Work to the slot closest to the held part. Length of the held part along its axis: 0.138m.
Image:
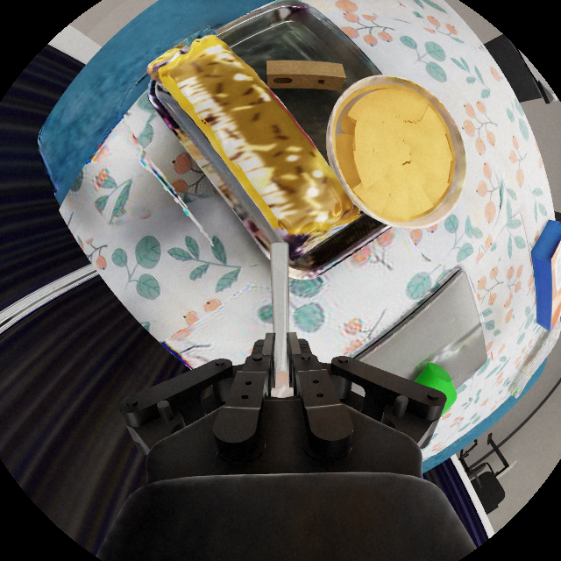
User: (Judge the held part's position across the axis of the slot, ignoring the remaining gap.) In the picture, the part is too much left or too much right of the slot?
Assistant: Too much left
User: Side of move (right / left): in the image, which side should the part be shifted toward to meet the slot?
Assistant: Right
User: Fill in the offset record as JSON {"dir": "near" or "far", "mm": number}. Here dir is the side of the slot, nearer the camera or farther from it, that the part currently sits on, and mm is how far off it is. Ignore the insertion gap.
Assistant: {"dir": "far", "mm": 6.4}
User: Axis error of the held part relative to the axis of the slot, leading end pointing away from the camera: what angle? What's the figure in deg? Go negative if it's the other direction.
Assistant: -5
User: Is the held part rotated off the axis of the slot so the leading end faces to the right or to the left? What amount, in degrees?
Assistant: 1° right
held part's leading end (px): [279, 241]
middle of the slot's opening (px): [282, 80]
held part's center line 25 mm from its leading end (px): [280, 281]
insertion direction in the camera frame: [-0.04, -1.00, -0.04]
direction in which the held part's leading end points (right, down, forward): [-0.02, -0.99, -0.13]
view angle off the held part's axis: 88°
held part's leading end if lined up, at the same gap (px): [292, 239]
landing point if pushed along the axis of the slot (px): [272, 86]
